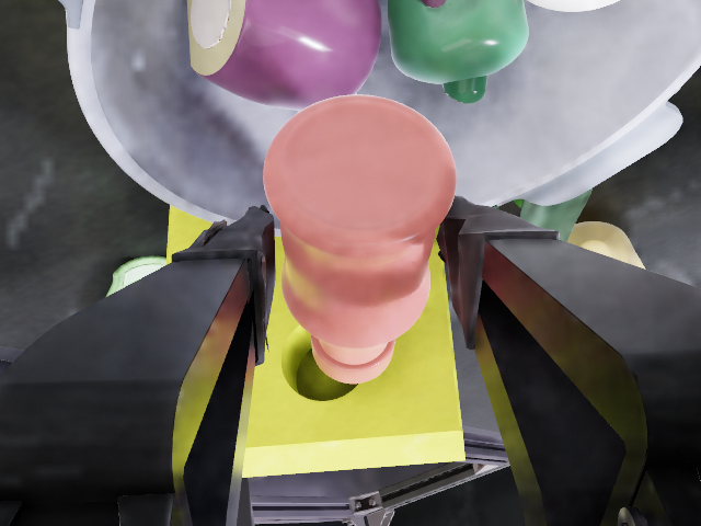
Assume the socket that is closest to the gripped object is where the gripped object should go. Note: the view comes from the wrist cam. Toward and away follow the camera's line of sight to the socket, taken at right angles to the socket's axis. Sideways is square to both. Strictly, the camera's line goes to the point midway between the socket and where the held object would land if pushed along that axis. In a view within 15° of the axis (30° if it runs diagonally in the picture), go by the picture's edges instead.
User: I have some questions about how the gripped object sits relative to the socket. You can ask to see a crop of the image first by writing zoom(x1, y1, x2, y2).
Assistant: zoom(230, 150, 570, 490)
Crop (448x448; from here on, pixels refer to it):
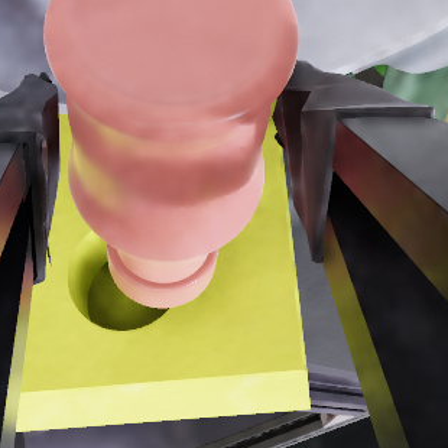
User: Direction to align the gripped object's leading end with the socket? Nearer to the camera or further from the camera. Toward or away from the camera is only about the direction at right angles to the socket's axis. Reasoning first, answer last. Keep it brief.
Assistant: Leading end at (162, 259), socket at (124, 273)
Gap along the axis ≈ 7.0 mm
Pushed straight in, it lands at (167, 271)
Its miss has a component of 18.5 px nearer to the camera
Scale that way ≈ 4.81 px/mm
Offset = 18.5 / 4.81 = 3.8 mm
So: further
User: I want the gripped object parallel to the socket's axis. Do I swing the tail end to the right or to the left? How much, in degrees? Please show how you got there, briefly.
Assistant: Leading end at (162, 259)
50 mm back along its center line: (167, 122)
If it were straight, that would be at (109, 147)
The difference has a component of 63.2 px to the right
At about 6.91 px/mm, that's 63.2 / 6.91 = 9.1 mm
Its tail end leans asin(9.1 / 50) = 10° that way, so its leading end points to the left
So: 10 deg left
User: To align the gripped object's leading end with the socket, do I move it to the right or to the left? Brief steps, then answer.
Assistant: Leading end at (162, 259), socket at (124, 273)
Gap along the axis ≈ 7.0 mm
Pushed straight in, it lands at (167, 271)
Its miss has a component of 38.4 px to the right
Scale that way ≈ 5.12 px/mm
Offset = 38.4 / 5.12 = 7.5 mm
So: left
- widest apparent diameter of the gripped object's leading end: 107 px
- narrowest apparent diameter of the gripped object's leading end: 98 px
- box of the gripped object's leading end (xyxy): [108, 211, 215, 310]
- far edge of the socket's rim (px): (100, 225)
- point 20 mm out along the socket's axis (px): (104, 238)
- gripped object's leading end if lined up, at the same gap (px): (118, 261)
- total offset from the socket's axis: 8.4 mm
